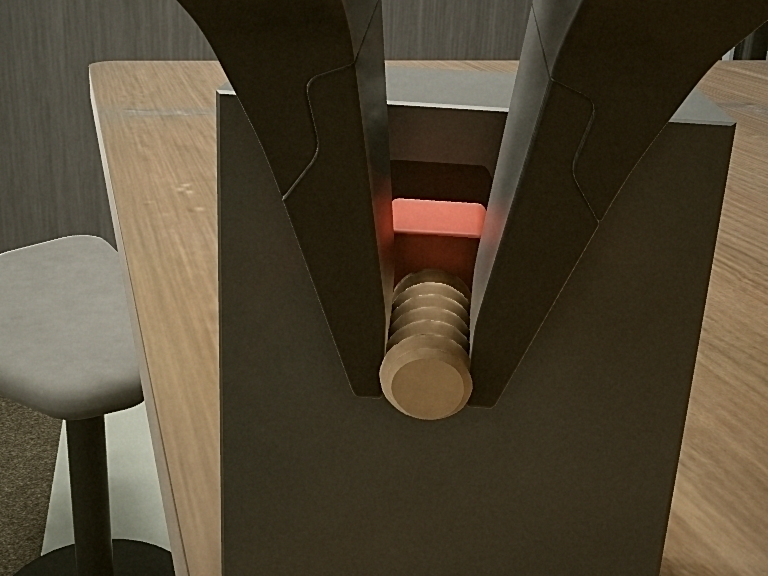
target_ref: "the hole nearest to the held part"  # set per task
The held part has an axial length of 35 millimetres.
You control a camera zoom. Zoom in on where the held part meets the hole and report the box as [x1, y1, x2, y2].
[220, 50, 650, 480]
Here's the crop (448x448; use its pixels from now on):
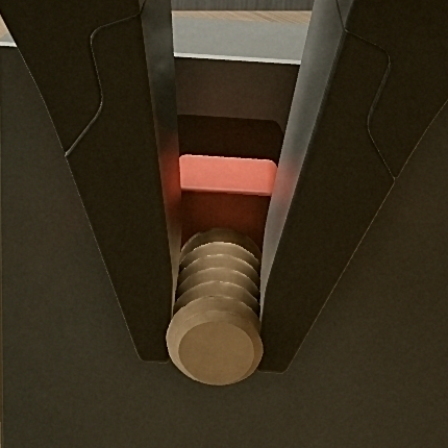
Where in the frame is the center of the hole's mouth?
(220, 201)
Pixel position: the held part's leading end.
(222, 226)
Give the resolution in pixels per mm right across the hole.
6.3
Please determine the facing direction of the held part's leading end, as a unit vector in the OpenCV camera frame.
[0.08, -0.48, 0.87]
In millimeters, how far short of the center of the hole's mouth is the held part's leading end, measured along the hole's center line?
5 mm
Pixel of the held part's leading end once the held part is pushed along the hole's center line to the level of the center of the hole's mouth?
(224, 216)
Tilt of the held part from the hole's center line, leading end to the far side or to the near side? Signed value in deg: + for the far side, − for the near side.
-8
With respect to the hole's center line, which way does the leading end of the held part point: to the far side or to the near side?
Near side
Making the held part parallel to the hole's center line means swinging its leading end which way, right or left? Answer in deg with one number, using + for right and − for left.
1
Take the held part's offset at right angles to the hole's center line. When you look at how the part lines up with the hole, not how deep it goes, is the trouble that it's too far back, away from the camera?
Yes
